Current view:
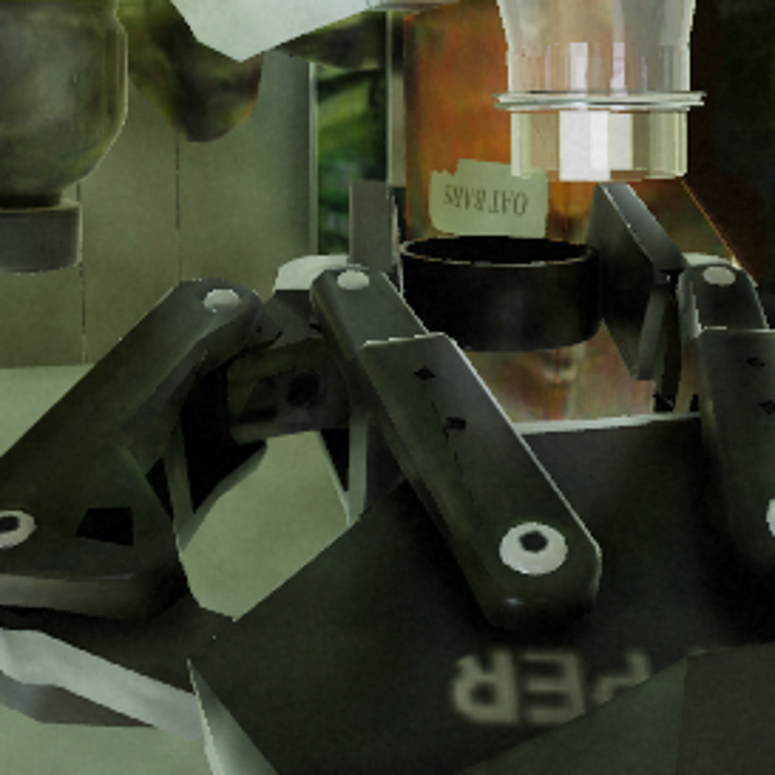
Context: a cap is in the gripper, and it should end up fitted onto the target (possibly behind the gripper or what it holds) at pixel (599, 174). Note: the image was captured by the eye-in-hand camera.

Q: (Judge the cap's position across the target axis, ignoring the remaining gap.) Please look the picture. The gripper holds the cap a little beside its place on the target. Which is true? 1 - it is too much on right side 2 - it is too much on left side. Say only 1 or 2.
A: 2
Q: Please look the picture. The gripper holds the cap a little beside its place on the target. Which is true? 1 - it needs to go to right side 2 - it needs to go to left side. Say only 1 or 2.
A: 1
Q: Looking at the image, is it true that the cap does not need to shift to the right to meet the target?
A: No
